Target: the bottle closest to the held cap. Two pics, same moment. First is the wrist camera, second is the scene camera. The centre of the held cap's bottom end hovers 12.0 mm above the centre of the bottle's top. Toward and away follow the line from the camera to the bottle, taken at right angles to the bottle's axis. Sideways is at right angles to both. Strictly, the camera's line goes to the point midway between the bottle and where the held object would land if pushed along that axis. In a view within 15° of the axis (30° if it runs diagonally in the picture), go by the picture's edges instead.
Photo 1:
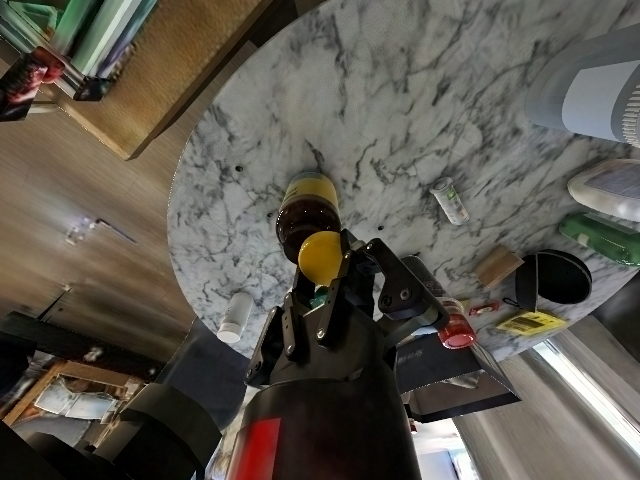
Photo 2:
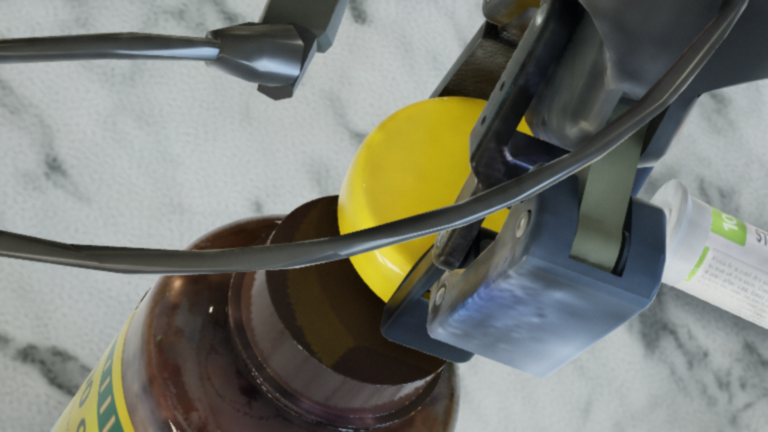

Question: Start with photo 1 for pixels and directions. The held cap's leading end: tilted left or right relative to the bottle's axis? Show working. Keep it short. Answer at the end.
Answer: Leading end at [328, 256]
10 mm back along its center line: [327, 262]
If it were straight, that would be at [328, 262]
The difference has a component of 1.3 px left
At about 1.05 px/mm, that's 1.3 / 1.05 = 1.2 mm
Its tail end leans asin(1.2 / 10) = 7° that way, so its leading end points right
Final answer: right
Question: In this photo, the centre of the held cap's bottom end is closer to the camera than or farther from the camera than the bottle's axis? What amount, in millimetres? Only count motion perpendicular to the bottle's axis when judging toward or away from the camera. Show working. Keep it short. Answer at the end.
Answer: Photo 1: leading end at [328, 256], bottle at [306, 249]
Photo 2: leading end at [458, 228], bottle at [367, 288]
Let g be the gap along the axis, d the offset away from photo 1's camera, and s the offset to the right in photo 1
s ≈ 21.8 mm
In photo 1 it looks 4.7 mm out along the axis: 0.6 g + 0.79 d - 0.07 s = 4.7
In photo 2 it looks 23.6 mm out along the axis: 0.61 g - 0.31 d + 0.73 s = 23.6
Solving: g = 12.0 mm, d = -1.2 mm
Final answer: 1.2 mm closer
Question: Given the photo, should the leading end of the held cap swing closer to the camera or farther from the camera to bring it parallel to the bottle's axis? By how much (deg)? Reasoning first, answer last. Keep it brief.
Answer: If it were straight, the held cap would be seen about 39° from end-on
It's seen about 34° from end-on
Its tail end leans 39 - 34 = 5° closer to the camera, so its leading end points farther from the camera
Final answer: 5° closer
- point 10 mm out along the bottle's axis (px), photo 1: [306, 255]
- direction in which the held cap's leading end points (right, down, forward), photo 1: [0.12, -0.48, 0.87]
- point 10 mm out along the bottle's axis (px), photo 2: [384, 266]
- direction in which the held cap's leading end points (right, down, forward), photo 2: [-0.25, 0.53, 0.81]
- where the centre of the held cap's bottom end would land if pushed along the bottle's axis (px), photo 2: [436, 253]
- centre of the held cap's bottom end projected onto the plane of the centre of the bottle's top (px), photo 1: [327, 249]
